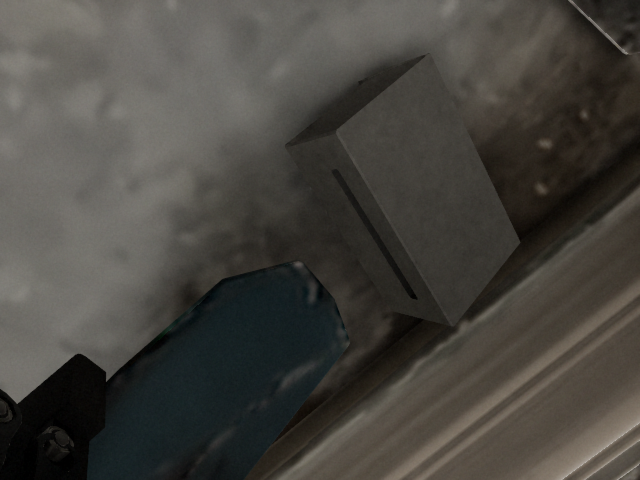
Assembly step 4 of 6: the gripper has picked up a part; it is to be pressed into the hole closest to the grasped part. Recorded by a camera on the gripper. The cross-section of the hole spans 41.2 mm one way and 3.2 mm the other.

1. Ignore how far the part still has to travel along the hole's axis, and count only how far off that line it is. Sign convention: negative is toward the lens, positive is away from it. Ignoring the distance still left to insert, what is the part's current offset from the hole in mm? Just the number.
6
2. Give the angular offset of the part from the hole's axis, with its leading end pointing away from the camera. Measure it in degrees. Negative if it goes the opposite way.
-5
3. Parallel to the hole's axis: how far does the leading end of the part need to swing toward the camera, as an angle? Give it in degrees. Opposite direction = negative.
-5
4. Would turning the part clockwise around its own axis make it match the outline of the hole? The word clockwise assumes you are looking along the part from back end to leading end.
No
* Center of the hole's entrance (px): (376, 238)
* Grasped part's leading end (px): (325, 286)
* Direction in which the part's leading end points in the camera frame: [0.69, -0.66, 0.30]
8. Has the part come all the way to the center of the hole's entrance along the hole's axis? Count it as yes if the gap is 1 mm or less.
No
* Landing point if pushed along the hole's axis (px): (367, 244)
